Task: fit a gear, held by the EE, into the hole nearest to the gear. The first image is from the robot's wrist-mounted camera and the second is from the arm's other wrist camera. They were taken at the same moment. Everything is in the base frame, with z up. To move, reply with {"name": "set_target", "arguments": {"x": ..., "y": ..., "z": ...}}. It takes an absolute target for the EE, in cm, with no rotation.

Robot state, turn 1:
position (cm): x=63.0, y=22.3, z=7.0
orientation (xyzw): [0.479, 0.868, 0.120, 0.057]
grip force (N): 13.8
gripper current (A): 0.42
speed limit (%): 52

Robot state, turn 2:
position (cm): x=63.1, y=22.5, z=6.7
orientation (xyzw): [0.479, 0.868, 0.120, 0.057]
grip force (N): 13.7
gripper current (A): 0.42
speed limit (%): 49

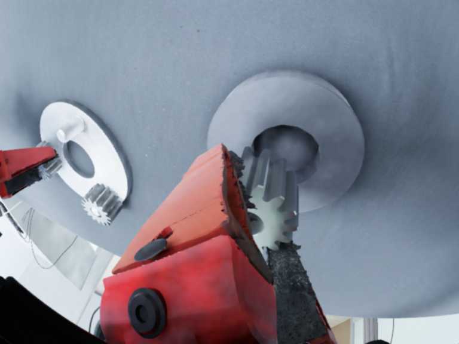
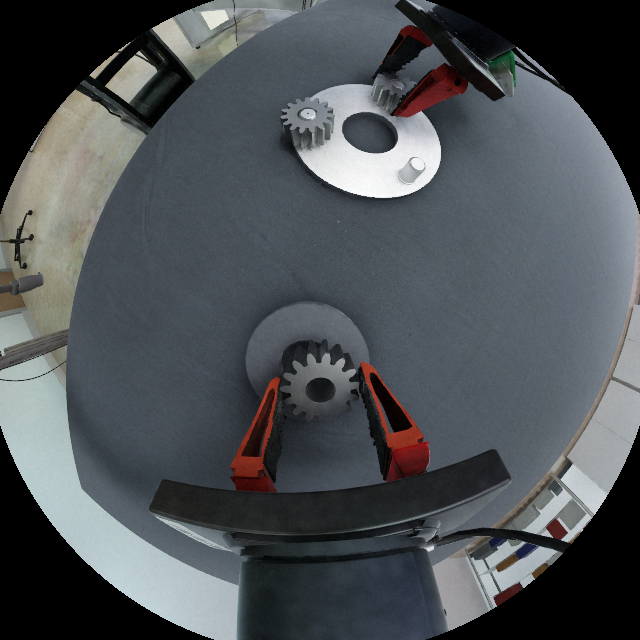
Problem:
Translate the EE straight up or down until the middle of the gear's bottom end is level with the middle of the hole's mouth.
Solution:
{"name": "set_target", "arguments": {"x": 63.1, "y": 22.5, "z": 3.3}}

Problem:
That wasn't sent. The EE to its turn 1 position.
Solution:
{"name": "set_target", "arguments": {"x": 63.0, "y": 22.3, "z": 7.0}}

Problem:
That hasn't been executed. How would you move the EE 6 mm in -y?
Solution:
{"name": "set_target", "arguments": {"x": 63.1, "y": 21.9, "z": 6.7}}
